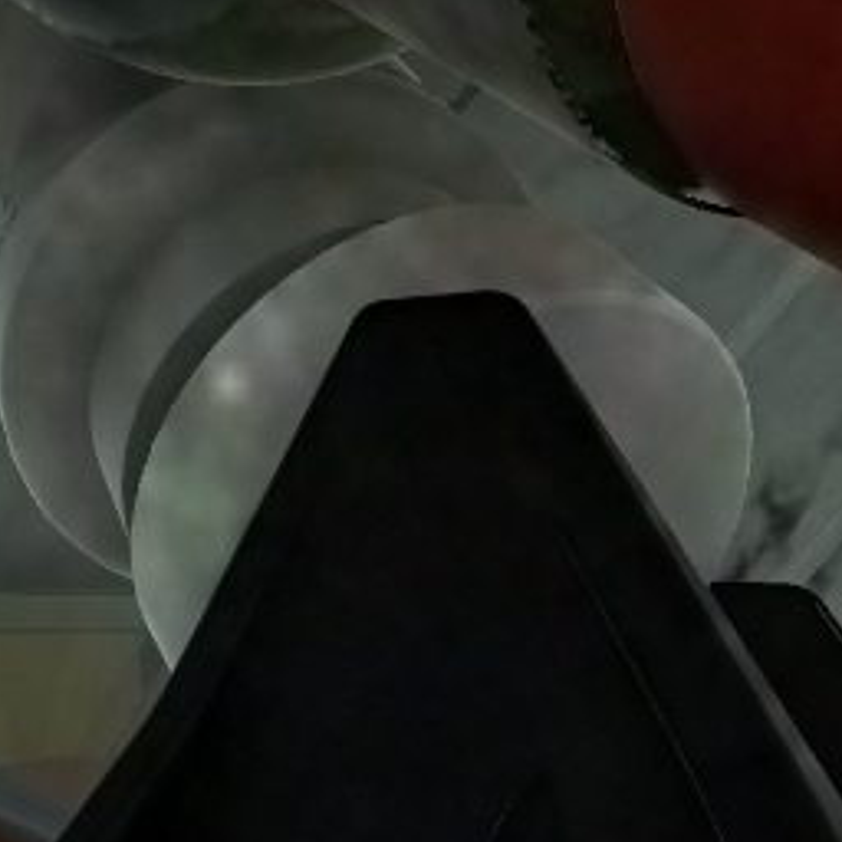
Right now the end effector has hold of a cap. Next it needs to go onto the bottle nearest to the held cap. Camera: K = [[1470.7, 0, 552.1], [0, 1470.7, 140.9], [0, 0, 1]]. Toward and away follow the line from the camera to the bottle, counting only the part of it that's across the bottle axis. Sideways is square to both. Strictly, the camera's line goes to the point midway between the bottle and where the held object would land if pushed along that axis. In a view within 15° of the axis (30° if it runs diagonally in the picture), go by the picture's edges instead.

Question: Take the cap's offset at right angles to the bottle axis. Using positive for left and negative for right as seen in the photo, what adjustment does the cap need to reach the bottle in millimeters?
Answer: +2.0 mm

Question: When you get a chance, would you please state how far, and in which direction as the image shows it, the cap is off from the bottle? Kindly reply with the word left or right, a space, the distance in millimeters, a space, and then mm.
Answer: right 2.0 mm

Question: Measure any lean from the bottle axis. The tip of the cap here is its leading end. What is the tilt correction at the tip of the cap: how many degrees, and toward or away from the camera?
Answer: 9° away from the camera

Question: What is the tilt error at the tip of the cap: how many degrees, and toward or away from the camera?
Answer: 9° toward the camera

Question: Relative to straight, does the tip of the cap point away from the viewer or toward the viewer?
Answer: toward
